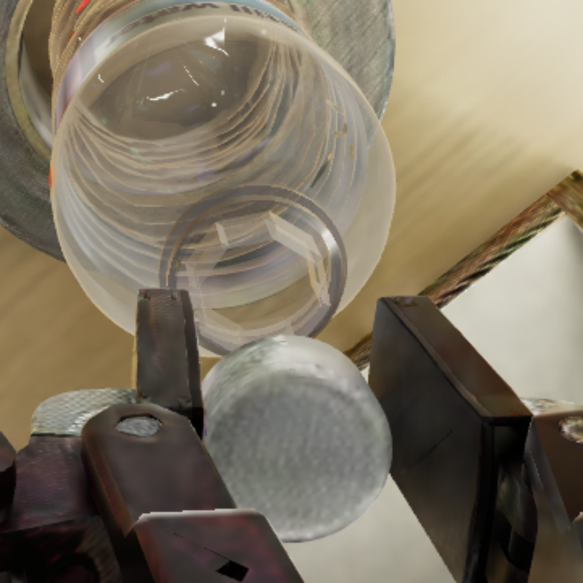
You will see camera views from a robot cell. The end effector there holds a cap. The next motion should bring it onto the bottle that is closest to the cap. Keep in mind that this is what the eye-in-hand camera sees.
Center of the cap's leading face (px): (282, 421)
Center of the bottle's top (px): (259, 296)
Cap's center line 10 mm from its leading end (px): (296, 460)
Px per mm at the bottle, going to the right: 6.7
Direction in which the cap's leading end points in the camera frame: [-0.06, -0.29, 0.96]
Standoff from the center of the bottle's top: 18 mm
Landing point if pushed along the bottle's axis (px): (262, 359)
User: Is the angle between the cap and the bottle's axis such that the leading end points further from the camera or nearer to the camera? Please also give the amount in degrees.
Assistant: Further, 1°
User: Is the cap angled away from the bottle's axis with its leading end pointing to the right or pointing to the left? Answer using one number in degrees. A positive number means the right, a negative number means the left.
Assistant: -2
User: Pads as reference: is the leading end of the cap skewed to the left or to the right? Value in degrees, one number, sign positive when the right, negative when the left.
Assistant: -1
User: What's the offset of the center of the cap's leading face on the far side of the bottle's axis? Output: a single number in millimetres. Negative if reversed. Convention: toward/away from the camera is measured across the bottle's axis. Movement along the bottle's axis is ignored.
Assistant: 10
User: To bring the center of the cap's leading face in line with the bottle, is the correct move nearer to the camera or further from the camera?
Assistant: Nearer
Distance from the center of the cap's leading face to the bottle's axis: 11 mm
